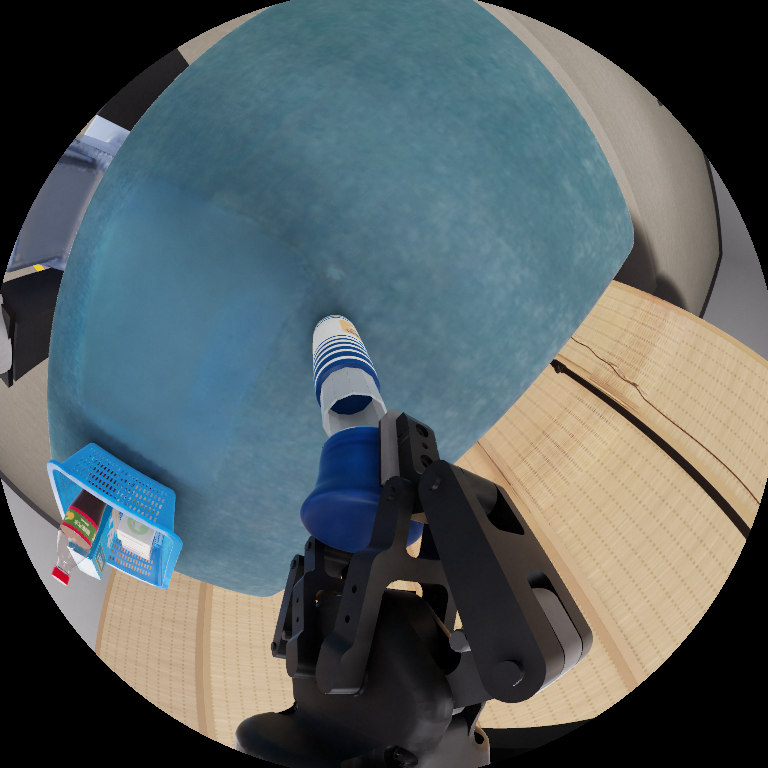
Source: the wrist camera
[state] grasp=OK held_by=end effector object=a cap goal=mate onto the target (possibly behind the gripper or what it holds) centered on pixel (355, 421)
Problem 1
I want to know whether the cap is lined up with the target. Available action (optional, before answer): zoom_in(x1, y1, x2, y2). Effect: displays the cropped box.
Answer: zoom_in(250, 340, 470, 560)
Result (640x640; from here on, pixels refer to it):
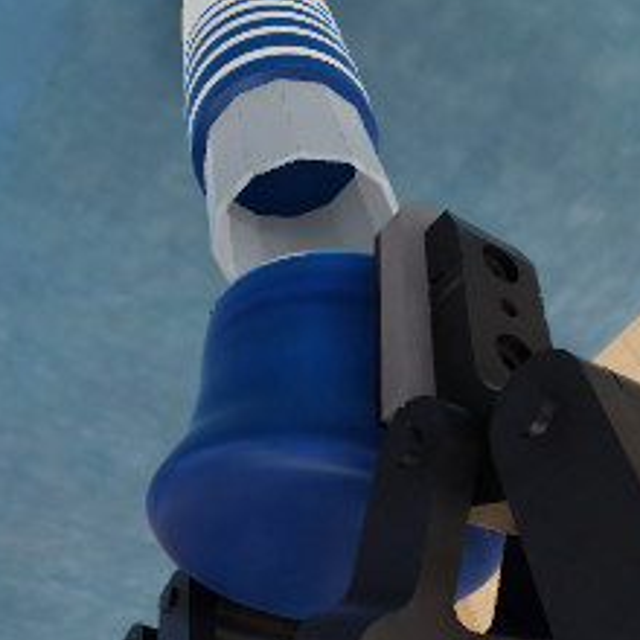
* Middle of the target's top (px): x=308, y=236
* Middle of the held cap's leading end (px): x=346, y=357
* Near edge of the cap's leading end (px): x=316, y=250
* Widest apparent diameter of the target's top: 190 px
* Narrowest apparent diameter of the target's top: 153 px
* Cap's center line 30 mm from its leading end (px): x=328, y=511
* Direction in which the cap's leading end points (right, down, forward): [0.04, -0.52, 0.86]
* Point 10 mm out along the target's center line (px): x=315, y=265
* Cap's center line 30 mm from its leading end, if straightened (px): x=389, y=502
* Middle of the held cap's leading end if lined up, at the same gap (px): x=345, y=374
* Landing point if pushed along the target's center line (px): x=308, y=220
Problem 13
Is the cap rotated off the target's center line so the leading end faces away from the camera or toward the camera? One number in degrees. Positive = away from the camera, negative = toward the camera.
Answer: -0.1
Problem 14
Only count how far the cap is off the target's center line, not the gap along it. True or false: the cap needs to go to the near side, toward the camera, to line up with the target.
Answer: False
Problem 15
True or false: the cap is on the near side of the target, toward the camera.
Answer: True
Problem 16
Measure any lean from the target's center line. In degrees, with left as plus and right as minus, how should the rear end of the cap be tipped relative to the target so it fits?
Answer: -16.4°
